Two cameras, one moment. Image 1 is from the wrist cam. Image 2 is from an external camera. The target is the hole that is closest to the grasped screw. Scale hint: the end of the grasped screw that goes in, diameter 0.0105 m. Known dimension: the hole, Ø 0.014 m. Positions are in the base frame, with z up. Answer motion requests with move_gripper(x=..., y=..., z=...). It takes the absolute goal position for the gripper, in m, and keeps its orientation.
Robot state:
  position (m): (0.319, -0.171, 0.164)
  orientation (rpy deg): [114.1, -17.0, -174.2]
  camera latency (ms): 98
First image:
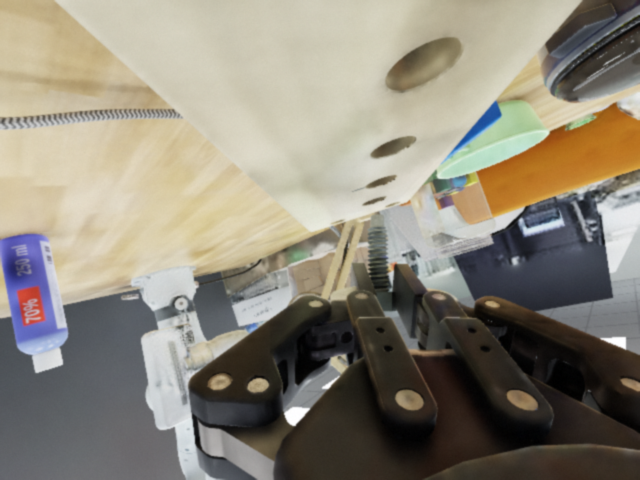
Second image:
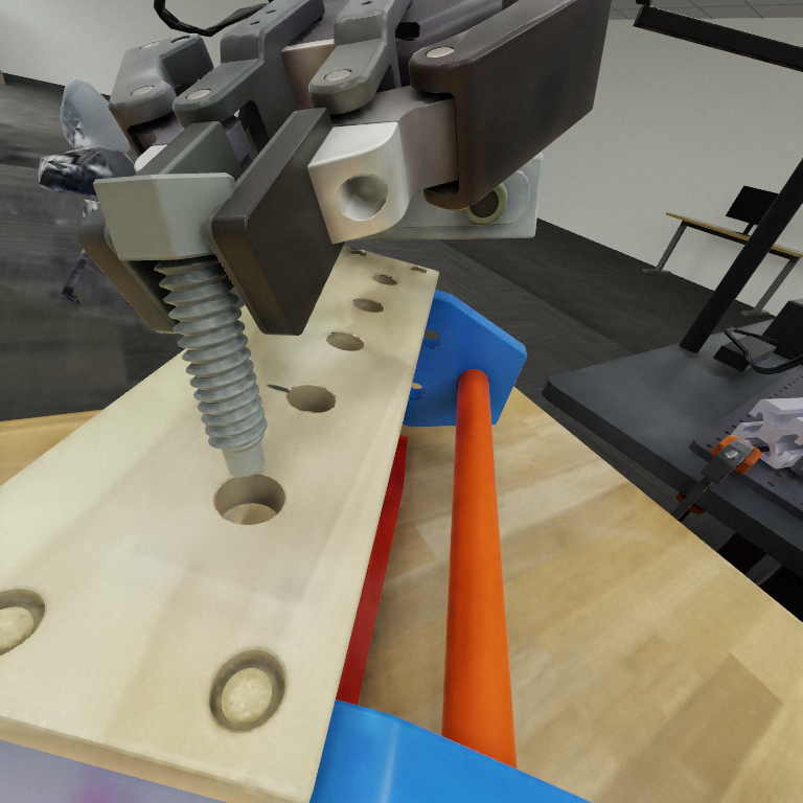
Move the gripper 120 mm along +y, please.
move_gripper(x=0.319, y=-0.051, z=0.164)
